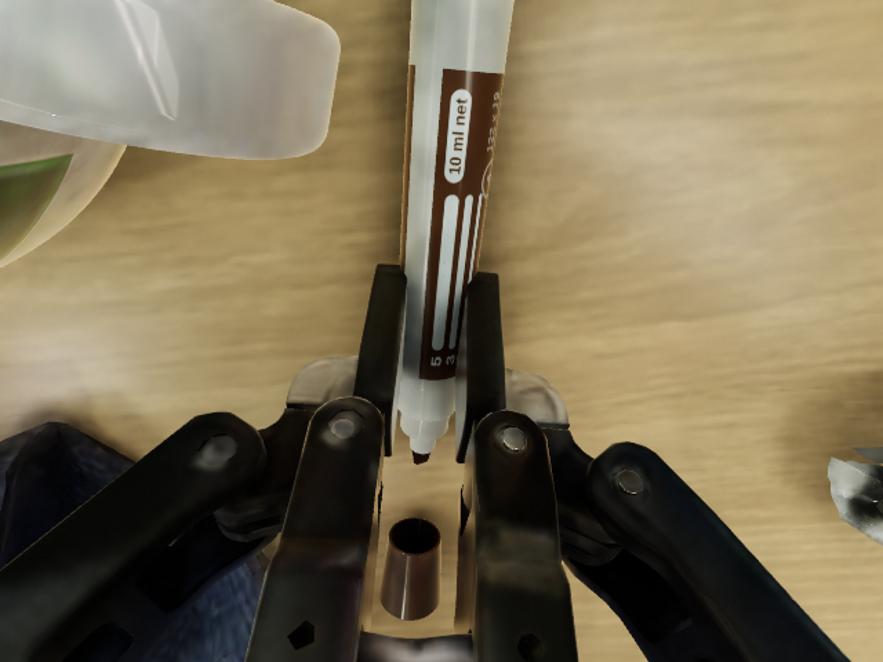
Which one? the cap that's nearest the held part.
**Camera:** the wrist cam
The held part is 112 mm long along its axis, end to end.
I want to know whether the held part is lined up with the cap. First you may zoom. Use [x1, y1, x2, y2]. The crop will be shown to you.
[290, 370, 540, 620]
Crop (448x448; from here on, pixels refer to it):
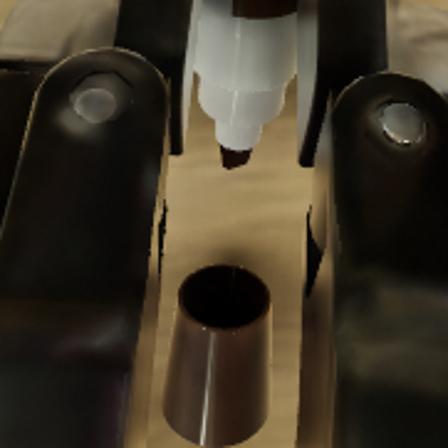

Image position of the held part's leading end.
[237, 168]

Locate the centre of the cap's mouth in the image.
[224, 296]

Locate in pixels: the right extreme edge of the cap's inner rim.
[267, 299]

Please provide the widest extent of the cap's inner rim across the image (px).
86 px

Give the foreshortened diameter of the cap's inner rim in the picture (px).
62 px

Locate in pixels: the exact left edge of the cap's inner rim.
[181, 292]

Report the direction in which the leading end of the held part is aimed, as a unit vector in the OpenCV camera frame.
[-0.09, 0.88, 0.46]

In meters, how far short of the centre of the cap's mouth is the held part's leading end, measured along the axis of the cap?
0.0256 m

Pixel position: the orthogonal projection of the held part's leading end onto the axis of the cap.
[235, 166]

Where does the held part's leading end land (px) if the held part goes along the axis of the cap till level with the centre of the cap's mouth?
[226, 298]

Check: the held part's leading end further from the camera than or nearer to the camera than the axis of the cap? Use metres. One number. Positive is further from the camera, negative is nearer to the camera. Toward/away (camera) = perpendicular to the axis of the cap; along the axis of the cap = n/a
-0.0004

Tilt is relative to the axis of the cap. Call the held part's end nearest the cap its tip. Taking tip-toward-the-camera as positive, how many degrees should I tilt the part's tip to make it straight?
6 degrees

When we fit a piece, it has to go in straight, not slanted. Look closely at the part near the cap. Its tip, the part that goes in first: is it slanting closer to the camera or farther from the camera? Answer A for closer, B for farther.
B

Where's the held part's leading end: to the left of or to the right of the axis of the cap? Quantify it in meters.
Right, 0.0003 m
